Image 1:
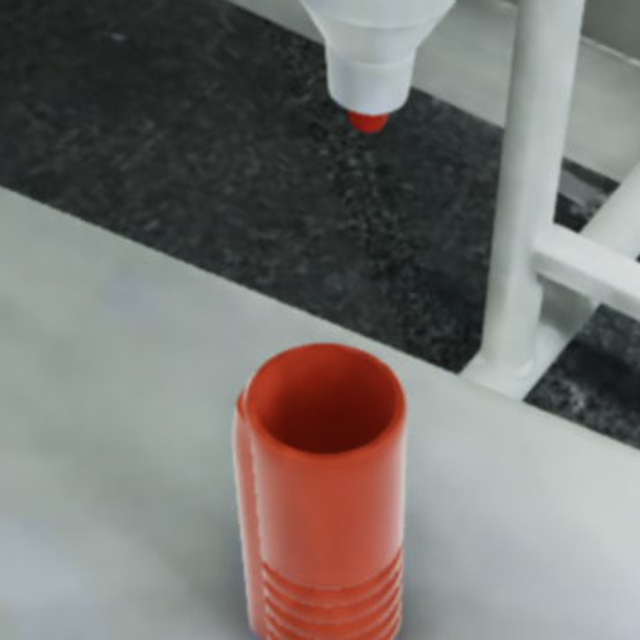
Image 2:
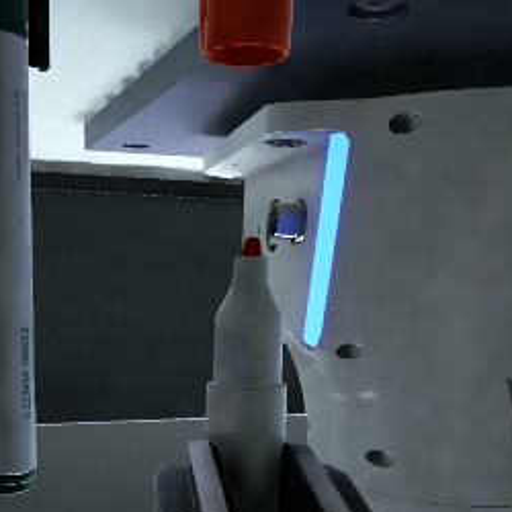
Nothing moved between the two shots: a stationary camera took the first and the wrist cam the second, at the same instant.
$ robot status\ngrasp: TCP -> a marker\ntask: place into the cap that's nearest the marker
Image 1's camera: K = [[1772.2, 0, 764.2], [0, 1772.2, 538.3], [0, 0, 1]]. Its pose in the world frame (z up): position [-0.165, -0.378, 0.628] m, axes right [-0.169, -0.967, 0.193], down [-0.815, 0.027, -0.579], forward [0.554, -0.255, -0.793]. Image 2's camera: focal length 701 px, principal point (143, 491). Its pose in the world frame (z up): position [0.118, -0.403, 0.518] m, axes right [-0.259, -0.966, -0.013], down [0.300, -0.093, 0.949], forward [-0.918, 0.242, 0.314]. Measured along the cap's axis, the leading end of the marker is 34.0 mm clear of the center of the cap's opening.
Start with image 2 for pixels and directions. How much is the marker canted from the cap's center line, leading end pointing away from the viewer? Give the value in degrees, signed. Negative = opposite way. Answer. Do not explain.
4

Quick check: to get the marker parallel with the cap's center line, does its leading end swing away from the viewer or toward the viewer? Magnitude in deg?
4° toward

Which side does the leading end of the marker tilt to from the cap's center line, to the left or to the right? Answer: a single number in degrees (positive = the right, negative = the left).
-1

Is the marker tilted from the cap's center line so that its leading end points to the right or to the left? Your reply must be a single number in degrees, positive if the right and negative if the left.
-1

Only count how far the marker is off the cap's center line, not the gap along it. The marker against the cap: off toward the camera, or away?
toward the camera

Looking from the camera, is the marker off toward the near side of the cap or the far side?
Near side
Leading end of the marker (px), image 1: (366, 127)
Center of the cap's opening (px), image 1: (325, 400)
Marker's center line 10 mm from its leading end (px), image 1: (371, 36)
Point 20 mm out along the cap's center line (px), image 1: (325, 269)
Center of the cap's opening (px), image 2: (245, 55)
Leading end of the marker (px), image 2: (252, 236)
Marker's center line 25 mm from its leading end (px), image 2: (247, 359)
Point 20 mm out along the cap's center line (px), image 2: (240, 165)
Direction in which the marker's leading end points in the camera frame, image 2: [0.01, -0.97, -0.24]
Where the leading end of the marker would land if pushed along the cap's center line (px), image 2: (263, 47)
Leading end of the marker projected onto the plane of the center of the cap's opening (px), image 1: (362, 368)
